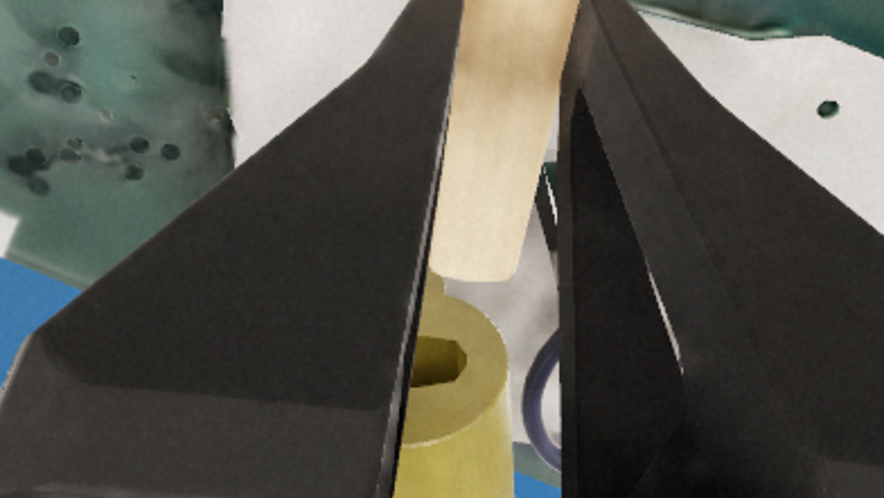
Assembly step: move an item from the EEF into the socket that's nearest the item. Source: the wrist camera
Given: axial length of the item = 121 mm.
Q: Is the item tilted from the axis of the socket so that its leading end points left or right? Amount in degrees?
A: Left, 8°

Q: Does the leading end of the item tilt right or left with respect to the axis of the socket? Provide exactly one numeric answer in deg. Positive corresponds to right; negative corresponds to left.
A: -8

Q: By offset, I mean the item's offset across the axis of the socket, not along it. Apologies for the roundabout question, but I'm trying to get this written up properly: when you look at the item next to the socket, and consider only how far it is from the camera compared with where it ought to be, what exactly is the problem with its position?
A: It's too close to the camera

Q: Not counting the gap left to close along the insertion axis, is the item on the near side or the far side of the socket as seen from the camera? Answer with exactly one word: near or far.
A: near

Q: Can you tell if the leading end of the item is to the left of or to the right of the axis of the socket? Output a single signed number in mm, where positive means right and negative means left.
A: 12

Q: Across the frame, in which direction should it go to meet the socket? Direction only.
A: left

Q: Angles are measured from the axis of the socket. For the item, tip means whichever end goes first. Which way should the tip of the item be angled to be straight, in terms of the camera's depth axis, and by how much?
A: Toward the camera, 13°

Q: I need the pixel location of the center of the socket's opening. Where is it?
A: (410, 361)

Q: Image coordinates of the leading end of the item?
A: (470, 268)

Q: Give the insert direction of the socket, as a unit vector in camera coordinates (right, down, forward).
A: [0.07, 0.85, 0.53]

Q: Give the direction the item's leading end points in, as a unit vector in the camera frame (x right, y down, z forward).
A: [-0.08, 0.72, 0.69]

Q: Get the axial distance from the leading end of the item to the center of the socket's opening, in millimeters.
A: 24 mm

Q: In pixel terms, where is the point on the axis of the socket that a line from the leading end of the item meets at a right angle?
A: (398, 262)

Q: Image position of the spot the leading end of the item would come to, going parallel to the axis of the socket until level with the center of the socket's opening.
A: (477, 367)
